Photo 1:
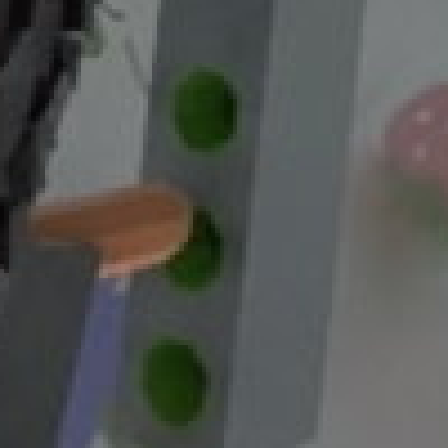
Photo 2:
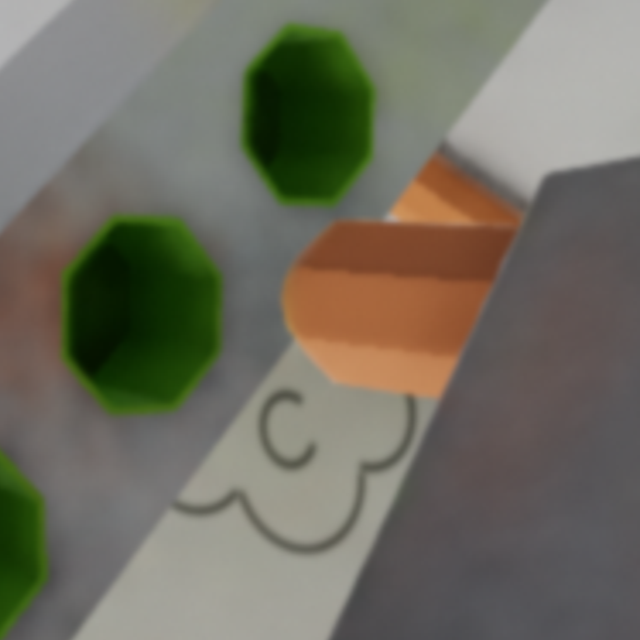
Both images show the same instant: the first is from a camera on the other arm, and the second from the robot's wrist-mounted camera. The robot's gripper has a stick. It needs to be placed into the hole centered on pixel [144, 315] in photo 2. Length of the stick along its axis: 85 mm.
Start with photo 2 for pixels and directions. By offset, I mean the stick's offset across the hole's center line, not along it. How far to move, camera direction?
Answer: 12.8 mm toward the camera.
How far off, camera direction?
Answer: 12.8 mm too far from the camera.
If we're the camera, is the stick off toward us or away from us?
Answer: away from us
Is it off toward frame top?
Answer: Yes
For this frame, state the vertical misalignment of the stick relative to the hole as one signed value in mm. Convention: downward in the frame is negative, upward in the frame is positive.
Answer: +4.8 mm
